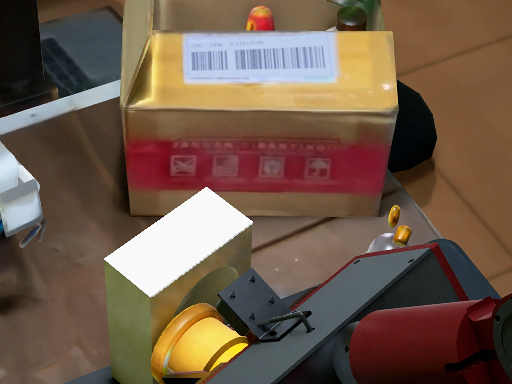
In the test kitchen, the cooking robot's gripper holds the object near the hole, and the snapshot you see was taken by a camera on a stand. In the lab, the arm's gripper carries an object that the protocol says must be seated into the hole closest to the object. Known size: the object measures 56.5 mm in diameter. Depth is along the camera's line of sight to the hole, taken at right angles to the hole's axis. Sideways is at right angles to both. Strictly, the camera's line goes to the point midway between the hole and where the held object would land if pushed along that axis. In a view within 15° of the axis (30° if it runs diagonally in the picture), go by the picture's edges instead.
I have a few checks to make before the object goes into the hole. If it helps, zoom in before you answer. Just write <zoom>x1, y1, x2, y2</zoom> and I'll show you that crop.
<zoom>50, 164, 270, 384</zoom>
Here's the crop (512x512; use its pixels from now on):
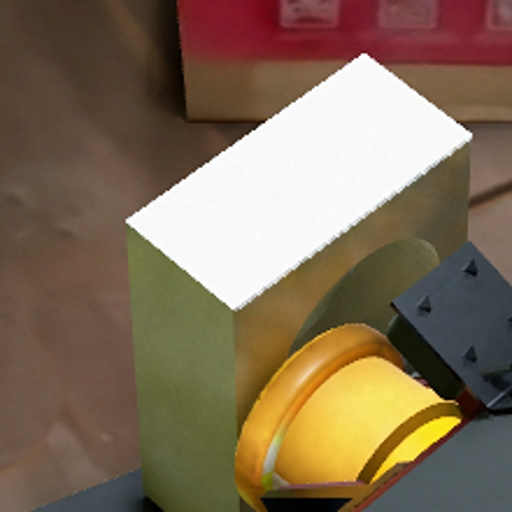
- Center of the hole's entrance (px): (360, 331)
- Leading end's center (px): (306, 412)
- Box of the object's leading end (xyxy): [230, 322, 380, 502]
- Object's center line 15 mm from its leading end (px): (347, 442)
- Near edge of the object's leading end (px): (265, 380)
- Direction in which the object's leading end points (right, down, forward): [-0.73, -0.47, 0.49]
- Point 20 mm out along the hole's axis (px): (414, 375)
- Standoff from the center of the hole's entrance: 1.8 mm
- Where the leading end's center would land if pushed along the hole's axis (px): (301, 408)
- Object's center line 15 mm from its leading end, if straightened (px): (346, 445)
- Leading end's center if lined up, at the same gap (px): (365, 335)
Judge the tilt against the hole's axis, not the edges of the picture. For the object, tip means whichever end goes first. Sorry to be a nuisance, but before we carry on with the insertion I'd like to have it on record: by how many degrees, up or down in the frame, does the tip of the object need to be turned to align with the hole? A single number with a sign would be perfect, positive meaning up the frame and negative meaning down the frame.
+3°
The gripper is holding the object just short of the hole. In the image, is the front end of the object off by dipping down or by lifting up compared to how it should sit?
down
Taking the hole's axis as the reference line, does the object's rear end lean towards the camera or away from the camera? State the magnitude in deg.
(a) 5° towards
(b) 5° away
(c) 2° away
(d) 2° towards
d
